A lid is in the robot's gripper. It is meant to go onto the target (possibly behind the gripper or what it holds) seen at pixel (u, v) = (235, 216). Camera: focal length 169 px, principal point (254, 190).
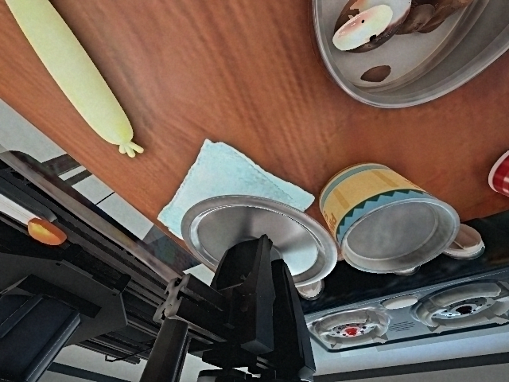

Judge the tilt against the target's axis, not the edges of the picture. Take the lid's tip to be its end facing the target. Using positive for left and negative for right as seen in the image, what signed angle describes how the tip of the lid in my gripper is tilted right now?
-9.9°
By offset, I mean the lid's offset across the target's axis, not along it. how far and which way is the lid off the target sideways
17 mm right
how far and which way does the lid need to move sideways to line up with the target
17 mm left
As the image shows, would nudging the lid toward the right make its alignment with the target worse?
Yes
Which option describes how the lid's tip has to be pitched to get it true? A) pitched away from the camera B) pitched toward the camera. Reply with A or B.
A
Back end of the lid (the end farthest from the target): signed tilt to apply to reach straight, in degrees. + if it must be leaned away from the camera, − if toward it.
-8.7°
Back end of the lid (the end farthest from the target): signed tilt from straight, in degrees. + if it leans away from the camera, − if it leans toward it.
8.7°
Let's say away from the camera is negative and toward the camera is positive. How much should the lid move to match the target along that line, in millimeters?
-13 mm
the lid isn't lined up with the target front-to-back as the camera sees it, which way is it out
forward, toward the camera
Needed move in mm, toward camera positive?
-13 mm
